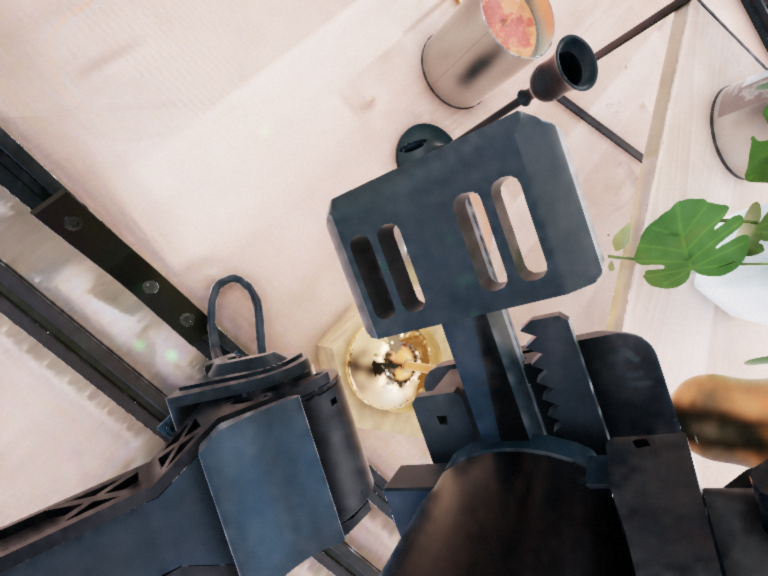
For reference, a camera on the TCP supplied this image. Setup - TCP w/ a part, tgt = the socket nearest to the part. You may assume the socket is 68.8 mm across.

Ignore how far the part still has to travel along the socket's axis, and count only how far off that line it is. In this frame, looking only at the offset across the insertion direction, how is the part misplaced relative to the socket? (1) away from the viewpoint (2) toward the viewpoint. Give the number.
2
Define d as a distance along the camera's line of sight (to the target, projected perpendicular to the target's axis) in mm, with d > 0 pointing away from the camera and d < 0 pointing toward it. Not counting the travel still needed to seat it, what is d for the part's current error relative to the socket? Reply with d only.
-13.1
